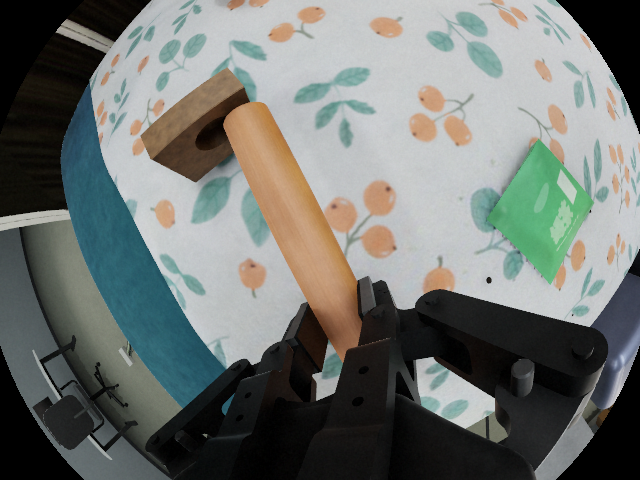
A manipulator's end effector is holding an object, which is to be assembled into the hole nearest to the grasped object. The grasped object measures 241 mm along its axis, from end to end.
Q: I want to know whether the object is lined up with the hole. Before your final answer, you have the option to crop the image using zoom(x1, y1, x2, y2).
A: zoom(140, 30, 420, 310)
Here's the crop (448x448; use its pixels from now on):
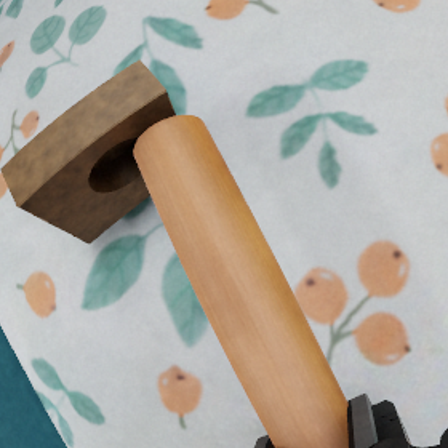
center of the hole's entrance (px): (122, 166)
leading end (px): (168, 137)
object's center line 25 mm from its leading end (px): (196, 195)
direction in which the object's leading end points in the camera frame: [-0.45, -0.89, -0.06]
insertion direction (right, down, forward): [-0.59, -0.80, -0.03]
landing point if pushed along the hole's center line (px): (161, 129)
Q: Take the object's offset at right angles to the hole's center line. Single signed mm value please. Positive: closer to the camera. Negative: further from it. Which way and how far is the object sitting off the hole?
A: 3.9
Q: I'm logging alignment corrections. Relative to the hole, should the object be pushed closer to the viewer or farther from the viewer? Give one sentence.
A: It should be pushed farther from the viewer.
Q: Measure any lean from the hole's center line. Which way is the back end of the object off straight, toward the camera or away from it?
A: Away from the camera, by 1.5°.
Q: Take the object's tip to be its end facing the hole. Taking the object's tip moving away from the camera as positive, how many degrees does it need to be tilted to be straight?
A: 1.5°
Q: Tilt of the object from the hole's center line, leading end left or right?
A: right
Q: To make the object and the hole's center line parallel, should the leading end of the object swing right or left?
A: left
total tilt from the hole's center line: 9.9 degrees
